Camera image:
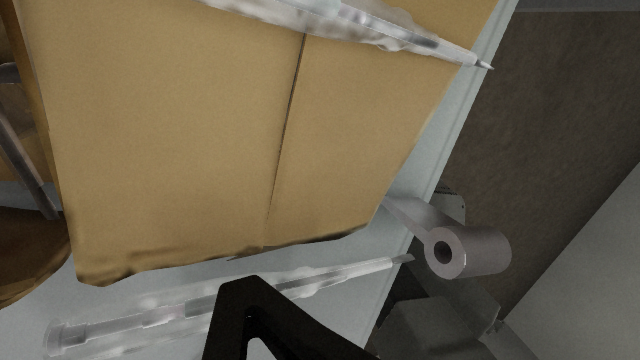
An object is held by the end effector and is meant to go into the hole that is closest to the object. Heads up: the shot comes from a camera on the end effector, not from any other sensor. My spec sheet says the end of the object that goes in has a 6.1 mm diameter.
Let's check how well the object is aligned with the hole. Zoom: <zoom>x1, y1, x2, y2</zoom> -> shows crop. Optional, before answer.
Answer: <zoom>360, 190, 490, 320</zoom>
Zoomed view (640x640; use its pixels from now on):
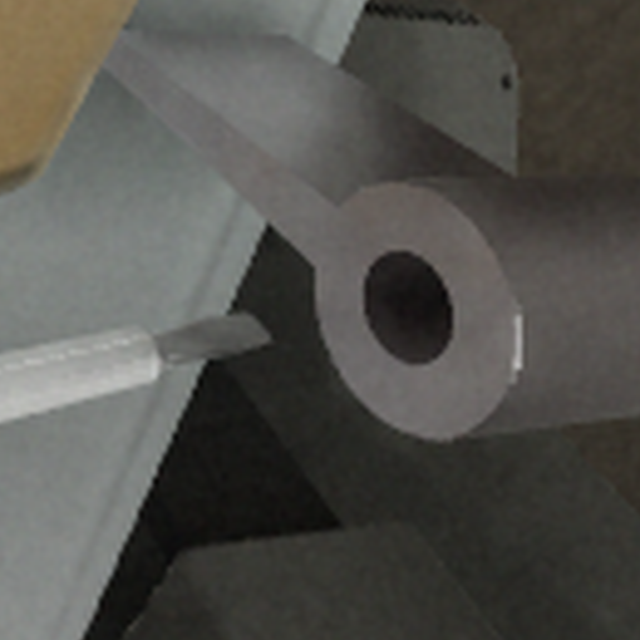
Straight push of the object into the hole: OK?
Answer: Not yet. Swing the object's tail end 6° toward the top of the picture and 2° away from the viewer, pivoting on its leading end. Shift the object 8.8 mm toward the viewer. Then push it straight in.
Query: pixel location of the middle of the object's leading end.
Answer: (258,327)
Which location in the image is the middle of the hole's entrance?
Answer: (406,307)
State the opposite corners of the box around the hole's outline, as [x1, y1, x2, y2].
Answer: [362, 250, 453, 365]
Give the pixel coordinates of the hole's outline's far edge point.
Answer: (364,310)
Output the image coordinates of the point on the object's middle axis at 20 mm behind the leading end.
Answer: (115,360)
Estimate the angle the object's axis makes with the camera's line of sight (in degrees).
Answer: 47
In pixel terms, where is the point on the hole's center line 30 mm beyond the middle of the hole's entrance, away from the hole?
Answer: (181,325)
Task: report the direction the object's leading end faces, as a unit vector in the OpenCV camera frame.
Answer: [0.90, -0.04, 0.44]
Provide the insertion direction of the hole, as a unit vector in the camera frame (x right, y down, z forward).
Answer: [0.93, 0.04, 0.37]
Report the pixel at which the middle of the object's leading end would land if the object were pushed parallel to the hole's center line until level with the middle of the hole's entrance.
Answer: (348,319)
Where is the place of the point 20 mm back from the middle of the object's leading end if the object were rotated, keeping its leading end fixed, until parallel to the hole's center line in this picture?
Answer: (107,339)
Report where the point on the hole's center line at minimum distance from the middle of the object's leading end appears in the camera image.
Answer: (313,314)
